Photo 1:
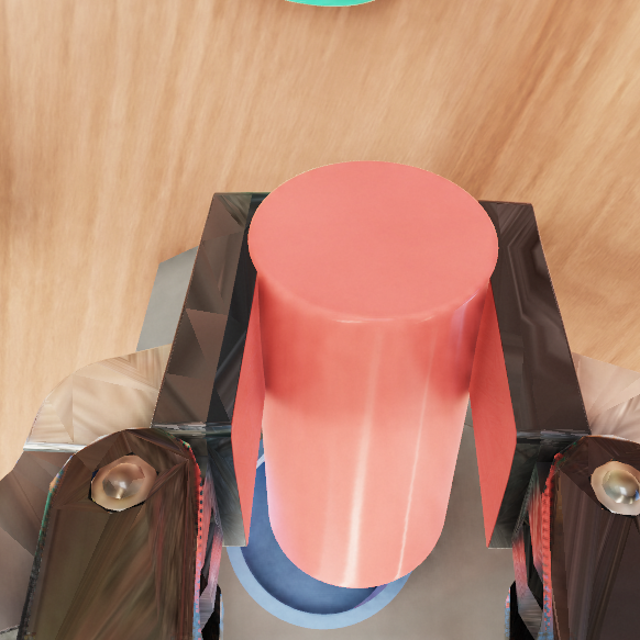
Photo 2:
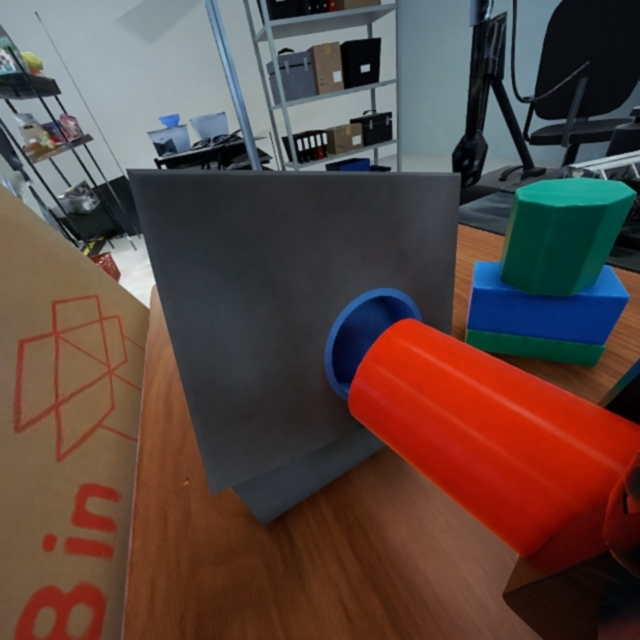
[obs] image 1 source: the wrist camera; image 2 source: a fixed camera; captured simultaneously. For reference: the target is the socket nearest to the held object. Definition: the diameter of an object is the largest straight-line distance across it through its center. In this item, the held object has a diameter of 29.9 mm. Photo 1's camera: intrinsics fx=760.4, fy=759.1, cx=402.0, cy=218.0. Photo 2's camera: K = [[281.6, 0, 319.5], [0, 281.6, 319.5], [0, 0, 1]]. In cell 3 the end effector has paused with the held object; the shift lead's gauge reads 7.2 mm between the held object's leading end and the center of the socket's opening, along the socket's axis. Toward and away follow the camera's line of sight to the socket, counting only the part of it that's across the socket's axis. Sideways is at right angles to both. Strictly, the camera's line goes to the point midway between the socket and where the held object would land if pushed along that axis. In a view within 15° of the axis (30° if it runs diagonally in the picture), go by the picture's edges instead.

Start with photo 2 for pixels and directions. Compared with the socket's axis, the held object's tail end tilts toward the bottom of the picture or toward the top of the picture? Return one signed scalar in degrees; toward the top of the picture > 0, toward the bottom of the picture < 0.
-3

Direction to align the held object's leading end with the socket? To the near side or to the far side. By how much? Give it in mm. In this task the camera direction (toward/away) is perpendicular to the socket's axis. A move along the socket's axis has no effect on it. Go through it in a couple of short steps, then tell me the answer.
Photo 2: leading end at (385, 368), socket at (378, 348)
Photo 1: leading end at (357, 501), socket at (326, 515)
Let g be the gap along the axis, d the offset away from photo 2's camera, and s the offset downward in photo 2
s ≈ 4.0 mm
In photo 2 it looks 3.9 mm out along the axis: 0.69 g + 0.72 d - 0.02 s = 3.9
In photo 1 it looks 2.1 mm across the axis (right is positive): -0.98 d + 0.18 s = 2.1
Solving: g = 7.2 mm, d = -1.4 mm
Answer: far side, 1.4 mm

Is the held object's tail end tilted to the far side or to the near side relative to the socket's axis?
far side

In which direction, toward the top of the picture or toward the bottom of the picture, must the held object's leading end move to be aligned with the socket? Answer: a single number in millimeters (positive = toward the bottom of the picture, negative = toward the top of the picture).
-4.0
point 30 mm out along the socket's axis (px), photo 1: (363, 478)
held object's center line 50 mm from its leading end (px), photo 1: (371, 293)
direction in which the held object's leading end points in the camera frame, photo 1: [-0.07, 0.77, 0.63]
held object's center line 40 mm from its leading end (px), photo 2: (569, 485)
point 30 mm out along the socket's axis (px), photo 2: (474, 397)
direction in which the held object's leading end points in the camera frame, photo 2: [-0.68, -0.42, 0.61]
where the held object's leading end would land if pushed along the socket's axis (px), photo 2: (368, 359)
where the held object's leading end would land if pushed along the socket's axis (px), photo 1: (349, 509)

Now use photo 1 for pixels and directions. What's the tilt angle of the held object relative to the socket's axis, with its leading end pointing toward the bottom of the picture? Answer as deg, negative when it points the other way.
+19

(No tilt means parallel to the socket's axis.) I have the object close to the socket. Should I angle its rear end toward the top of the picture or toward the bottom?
Bottom
